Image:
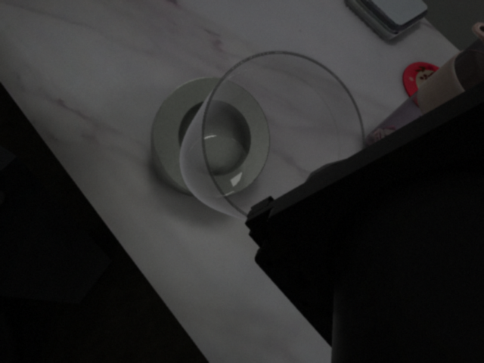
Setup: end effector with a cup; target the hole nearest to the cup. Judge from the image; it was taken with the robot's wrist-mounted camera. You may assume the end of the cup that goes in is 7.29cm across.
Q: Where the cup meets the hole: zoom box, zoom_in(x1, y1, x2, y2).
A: zoom_in(130, 30, 380, 280)
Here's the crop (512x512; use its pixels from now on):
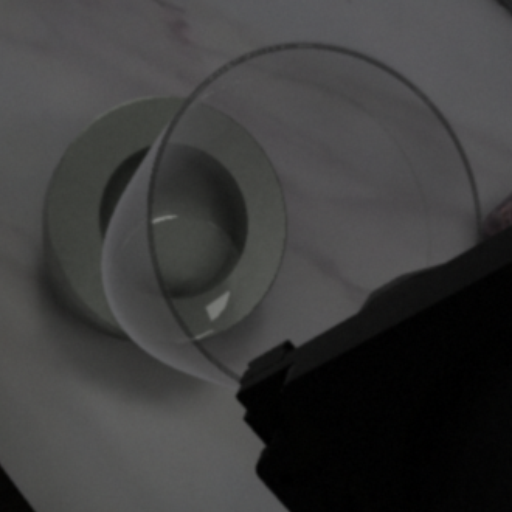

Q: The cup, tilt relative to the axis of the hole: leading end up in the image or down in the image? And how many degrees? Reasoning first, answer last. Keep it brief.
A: Leading end at (178, 276)
50 mm back along its center line: (206, 266)
If it were straight, that would be at (216, 274)
The difference has a component of 9.7 px up in the image
At about 2.55 px/mm, that's 9.7 / 2.55 = 3.8 mm
Its tail end leans asin(3.8 / 50) = 4° that way, so its leading end points down in the image
So: down, 4 degrees

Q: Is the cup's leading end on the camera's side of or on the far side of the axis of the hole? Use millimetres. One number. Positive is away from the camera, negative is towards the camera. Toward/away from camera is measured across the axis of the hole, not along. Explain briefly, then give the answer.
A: Leading end at (178, 276), hole at (176, 221)
Gap along the axis ≈ 7.9 mm
Pushed straight in, it lands at (173, 277)
Its miss has a component of 14.6 px towards the camera
Scale that way ≈ 2.0 px/mm
Offset = 14.6 / 2.0 = 7.3 mm
So: -7.3

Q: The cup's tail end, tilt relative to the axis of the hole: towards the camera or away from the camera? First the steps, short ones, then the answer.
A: Leading end at (178, 276)
50 mm back along its center line: (206, 266)
If it were straight, that would be at (216, 274)
The difference has a component of 7.7 px towards the camera
At about 2.39 px/mm, that's 7.7 / 2.39 = 3.2 mm
Its tail end leans asin(3.2 / 50) = 4° that way, so its leading end points away from the camera
So: towards

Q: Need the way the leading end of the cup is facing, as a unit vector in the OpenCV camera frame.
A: [-0.30, 0.03, 0.95]
